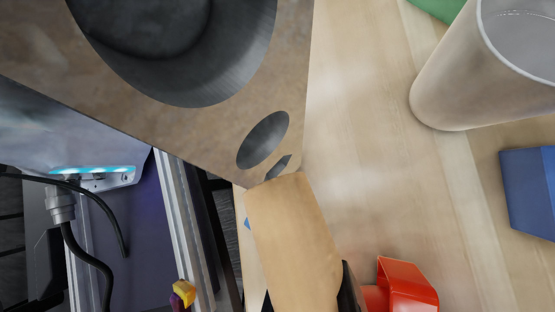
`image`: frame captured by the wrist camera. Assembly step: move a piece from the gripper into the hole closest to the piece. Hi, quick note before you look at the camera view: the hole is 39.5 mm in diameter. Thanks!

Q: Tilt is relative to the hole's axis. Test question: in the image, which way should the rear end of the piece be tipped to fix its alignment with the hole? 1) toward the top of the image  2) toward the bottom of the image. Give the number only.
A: 1

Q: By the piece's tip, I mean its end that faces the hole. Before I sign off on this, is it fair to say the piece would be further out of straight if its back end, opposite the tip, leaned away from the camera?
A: No

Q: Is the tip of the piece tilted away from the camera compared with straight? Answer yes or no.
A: yes

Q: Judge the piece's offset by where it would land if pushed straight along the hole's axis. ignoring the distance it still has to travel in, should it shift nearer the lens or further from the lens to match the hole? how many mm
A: nearer the lens, 11.5 mm

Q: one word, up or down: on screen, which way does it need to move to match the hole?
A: up

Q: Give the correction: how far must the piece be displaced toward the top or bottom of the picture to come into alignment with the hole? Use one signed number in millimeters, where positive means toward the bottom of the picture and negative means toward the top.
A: -14.0 mm

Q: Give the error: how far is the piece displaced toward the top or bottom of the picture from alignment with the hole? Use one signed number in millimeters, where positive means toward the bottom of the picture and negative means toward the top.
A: +14.0 mm
